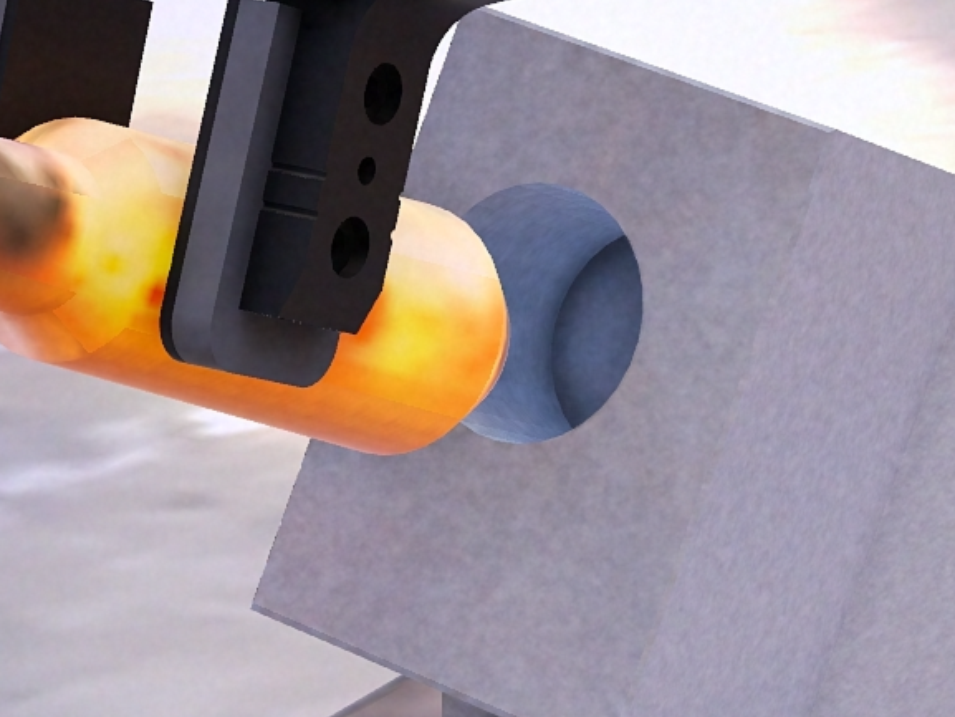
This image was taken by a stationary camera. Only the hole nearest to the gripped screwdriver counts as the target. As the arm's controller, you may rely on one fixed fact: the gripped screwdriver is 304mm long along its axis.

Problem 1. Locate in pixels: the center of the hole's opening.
(528, 312)
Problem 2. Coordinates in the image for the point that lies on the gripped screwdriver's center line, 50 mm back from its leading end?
(186, 276)
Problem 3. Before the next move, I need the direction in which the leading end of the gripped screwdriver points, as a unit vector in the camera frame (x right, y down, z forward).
[0.53, 0.15, 0.84]
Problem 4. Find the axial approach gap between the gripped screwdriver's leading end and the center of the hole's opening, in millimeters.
25 mm
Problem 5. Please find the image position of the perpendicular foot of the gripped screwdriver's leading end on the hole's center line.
(426, 285)
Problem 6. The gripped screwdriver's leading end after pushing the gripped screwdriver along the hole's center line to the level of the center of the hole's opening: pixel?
(546, 365)
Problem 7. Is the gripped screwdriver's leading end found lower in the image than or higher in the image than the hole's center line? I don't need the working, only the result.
lower
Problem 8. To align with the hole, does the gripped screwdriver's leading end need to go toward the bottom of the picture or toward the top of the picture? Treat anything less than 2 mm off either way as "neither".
up
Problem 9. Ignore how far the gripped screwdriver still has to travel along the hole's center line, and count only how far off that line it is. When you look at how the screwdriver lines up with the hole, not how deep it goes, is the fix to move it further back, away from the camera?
Yes
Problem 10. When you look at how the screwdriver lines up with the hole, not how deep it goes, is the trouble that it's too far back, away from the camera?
No
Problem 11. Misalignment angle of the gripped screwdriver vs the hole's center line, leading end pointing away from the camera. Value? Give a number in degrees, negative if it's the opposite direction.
-4.5
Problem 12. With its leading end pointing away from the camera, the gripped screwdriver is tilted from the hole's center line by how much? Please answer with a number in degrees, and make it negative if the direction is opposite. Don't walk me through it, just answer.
-4.5
